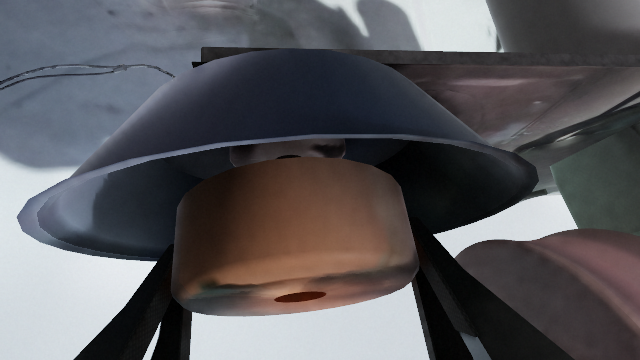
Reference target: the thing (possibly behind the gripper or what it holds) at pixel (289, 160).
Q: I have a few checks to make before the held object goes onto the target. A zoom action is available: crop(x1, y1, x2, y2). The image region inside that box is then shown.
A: crop(120, 0, 480, 360)
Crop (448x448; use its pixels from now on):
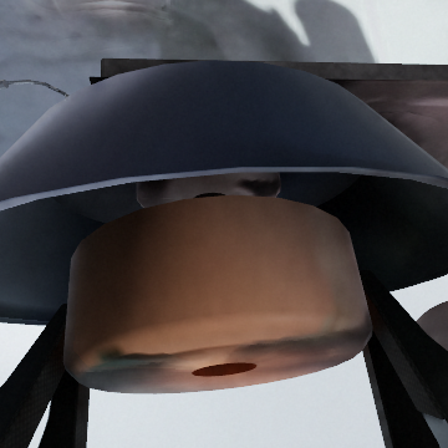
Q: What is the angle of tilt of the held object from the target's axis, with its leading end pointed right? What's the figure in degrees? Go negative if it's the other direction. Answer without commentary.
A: 0
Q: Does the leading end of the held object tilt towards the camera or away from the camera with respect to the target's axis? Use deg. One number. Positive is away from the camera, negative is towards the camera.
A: 9
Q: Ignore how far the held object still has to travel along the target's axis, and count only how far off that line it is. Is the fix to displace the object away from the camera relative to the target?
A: Yes
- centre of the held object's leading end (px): (215, 267)
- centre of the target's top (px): (210, 200)
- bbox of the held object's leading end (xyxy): [71, 194, 350, 309]
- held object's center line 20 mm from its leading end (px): (220, 324)
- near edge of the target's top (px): (207, 169)
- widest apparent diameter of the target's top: 139 px
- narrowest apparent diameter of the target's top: 53 px
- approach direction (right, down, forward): [-0.10, -0.94, 0.32]
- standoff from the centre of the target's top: 2.7 cm
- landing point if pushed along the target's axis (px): (209, 193)
